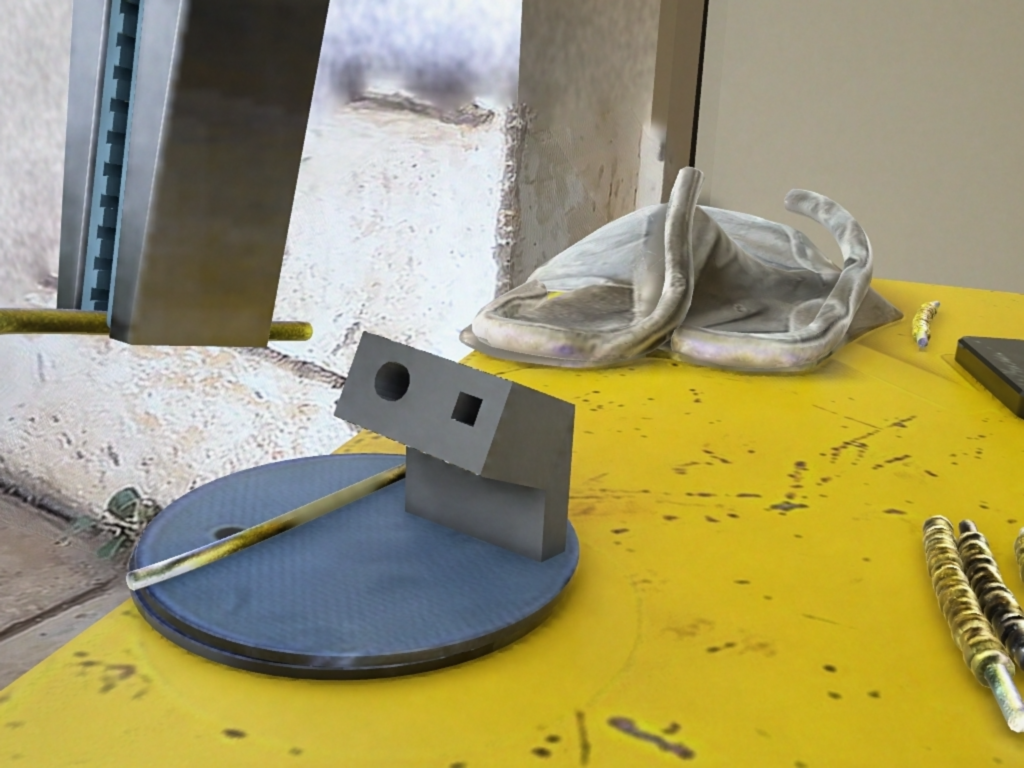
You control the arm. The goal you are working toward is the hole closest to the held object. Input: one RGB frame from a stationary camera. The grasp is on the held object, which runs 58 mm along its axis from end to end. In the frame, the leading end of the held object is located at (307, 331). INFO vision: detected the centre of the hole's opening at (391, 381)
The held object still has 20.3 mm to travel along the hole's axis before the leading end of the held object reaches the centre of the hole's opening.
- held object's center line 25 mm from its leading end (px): (188, 326)
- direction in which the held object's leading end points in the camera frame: [0.54, -0.02, 0.84]
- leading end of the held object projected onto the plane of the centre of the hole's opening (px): (379, 355)
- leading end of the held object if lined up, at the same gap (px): (320, 358)

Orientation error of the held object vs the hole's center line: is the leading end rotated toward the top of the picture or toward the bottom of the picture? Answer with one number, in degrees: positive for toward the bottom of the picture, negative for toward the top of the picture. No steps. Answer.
-11.8

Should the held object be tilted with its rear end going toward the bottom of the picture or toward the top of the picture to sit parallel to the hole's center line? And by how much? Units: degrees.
11.8° up

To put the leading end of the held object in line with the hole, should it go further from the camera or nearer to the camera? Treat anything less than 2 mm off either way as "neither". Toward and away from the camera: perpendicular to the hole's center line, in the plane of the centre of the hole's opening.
nearer

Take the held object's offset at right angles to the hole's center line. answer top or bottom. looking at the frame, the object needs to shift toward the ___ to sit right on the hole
bottom

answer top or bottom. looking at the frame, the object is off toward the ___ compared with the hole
top
